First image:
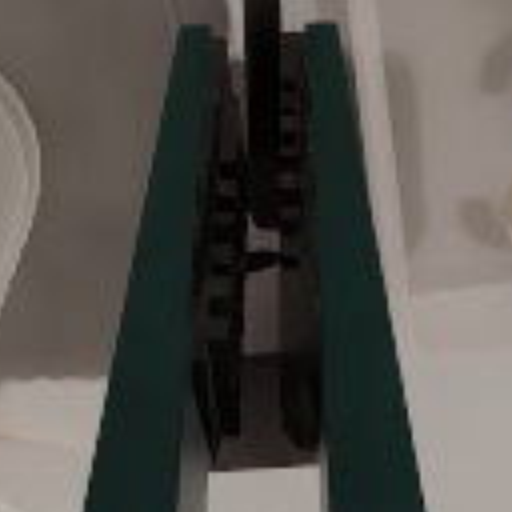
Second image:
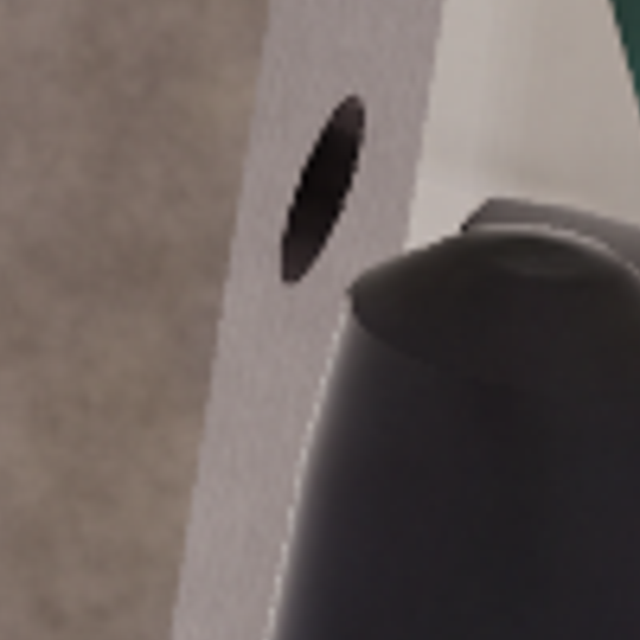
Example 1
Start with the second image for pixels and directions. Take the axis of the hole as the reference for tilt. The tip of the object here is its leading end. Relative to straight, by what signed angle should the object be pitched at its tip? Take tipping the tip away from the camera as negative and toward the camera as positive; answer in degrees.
+6°
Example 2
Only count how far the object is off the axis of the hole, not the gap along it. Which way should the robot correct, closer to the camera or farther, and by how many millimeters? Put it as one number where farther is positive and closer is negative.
+4.7 mm
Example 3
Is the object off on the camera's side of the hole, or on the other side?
the camera's side
